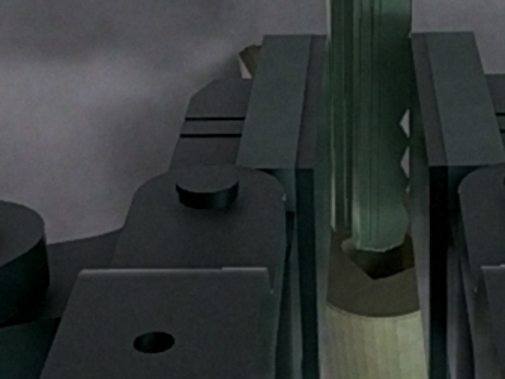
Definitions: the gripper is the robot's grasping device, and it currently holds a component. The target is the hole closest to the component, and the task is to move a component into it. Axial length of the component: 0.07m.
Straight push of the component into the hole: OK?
No. Swing the component's rear end 5° left and 16° to the near side, pivoting on its leading end. Move the component 1.8 mm right. Then guide it straight in.
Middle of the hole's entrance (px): (384, 251)
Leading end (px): (367, 239)
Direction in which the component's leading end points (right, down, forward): [0.01, 0.89, 0.45]
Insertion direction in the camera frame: [0.08, 0.73, 0.68]
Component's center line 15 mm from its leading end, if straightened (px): (357, 148)
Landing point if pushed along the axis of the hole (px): (368, 251)
